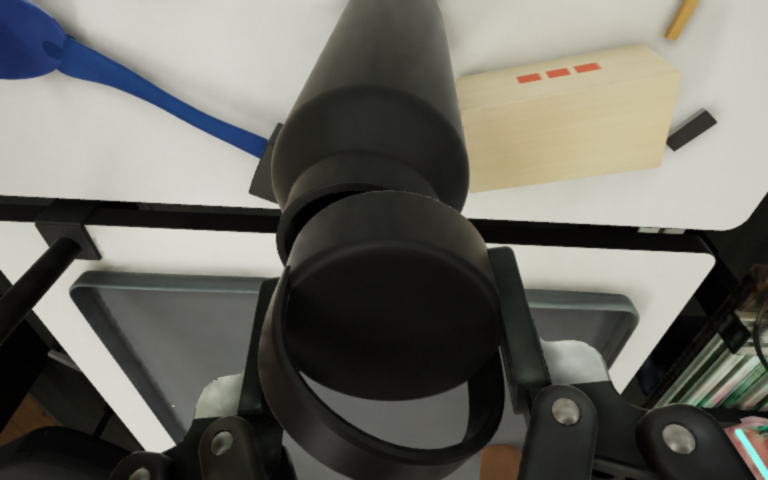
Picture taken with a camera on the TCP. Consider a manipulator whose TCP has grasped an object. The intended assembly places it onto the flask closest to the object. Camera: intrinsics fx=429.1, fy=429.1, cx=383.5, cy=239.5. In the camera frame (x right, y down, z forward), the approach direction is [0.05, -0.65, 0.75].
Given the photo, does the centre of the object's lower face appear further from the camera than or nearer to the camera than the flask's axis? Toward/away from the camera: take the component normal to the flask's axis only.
further

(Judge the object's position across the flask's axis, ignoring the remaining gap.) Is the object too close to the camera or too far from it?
Too far

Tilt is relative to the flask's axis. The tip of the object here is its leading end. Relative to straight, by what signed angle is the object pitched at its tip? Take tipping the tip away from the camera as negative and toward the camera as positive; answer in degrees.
-4.5°

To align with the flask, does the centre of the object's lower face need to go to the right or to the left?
left
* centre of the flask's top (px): (359, 253)
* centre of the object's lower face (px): (389, 276)
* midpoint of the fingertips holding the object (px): (388, 269)
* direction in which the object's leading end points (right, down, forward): [0.03, -0.60, 0.80]
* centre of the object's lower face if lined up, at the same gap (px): (357, 268)
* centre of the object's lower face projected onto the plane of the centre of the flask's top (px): (390, 260)
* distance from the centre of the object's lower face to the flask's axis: 10.0 mm
